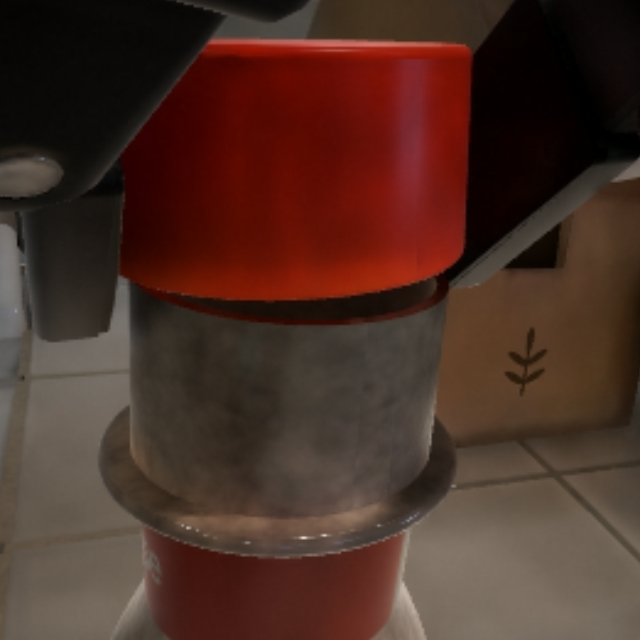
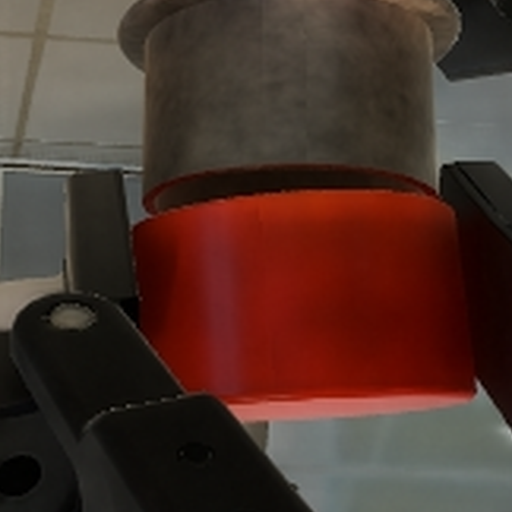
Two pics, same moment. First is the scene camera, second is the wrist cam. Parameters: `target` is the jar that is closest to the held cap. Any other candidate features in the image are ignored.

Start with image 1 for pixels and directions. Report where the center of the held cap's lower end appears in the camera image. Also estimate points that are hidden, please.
[288, 244]
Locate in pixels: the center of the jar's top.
[293, 269]
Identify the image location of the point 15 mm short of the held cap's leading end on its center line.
[285, 118]
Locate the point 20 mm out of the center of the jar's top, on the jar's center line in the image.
[303, 98]
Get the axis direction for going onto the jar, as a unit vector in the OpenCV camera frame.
[-0.10, 0.95, 0.30]
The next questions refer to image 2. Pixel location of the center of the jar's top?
[288, 205]
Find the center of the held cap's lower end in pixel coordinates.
[284, 227]
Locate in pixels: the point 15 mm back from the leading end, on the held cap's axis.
[294, 343]
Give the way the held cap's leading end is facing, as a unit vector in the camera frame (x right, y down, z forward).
[-0.04, -0.97, 0.26]
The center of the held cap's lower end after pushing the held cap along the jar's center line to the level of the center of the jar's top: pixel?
[284, 209]
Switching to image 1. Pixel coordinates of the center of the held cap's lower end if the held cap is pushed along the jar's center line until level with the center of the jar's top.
[287, 263]
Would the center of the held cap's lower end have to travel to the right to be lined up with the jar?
yes
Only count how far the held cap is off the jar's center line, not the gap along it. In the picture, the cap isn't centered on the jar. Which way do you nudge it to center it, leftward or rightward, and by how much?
Rightward, 0.8 mm
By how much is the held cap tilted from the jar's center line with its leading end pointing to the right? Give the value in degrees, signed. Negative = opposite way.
+5
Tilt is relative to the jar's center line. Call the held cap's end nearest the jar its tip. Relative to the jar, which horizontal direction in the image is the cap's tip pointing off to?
Right
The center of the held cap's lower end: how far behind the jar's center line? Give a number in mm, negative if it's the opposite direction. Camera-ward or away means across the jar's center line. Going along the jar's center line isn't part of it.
+2.2
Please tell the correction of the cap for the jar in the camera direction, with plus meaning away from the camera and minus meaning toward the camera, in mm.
-2.2 mm
